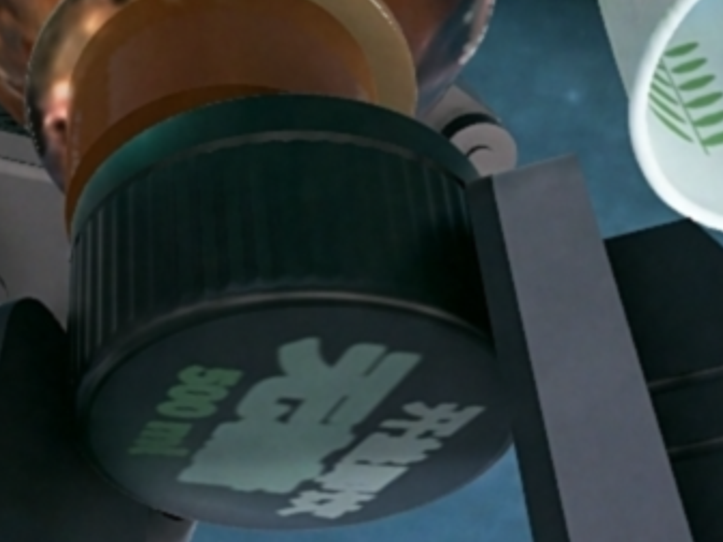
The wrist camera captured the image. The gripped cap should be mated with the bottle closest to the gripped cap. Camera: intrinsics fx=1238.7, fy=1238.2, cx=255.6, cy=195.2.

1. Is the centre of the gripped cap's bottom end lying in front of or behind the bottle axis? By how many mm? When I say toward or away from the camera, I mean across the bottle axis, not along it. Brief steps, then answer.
Leading end at (282, 241), bottle at (231, 223)
Gap along the axis ≈ 3.0 mm
Pushed straight on, it lands at (280, 215)
Its miss has a component of 5.2 px toward the viewer
Scale that way ≈ 10.12 px/mm
Offset = 5.2 / 10.12 = 0.5 mm
So: 0.5 mm in front
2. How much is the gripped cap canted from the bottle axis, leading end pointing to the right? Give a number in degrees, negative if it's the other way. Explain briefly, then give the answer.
Leading end at (282, 241)
10 mm back along its center line: (289, 355)
If it were straight, that would be at (290, 340)
The difference has a component of 1.9 px to the left
At about 14.81 px/mm, that's 1.9 / 14.81 = 0.1 mm
Its tail end leans asin(0.1 / 10) = 1° that way, so its leading end points to the right
So: +1
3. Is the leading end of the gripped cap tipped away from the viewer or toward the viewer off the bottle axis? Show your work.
Leading end at (282, 241)
10 mm back along its center line: (289, 355)
If it were straight, that would be at (290, 340)
The difference has a component of 17.0 px away from the viewer
At about 10.31 px/mm, that's 17.0 / 10.31 = 1.6 mm
Its tail end leans asin(1.6 / 10) = 9° that way, so its leading end points toward the viewer
So: toward
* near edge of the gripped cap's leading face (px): (277, 90)
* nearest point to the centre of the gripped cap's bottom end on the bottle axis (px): (232, 250)
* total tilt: 10°
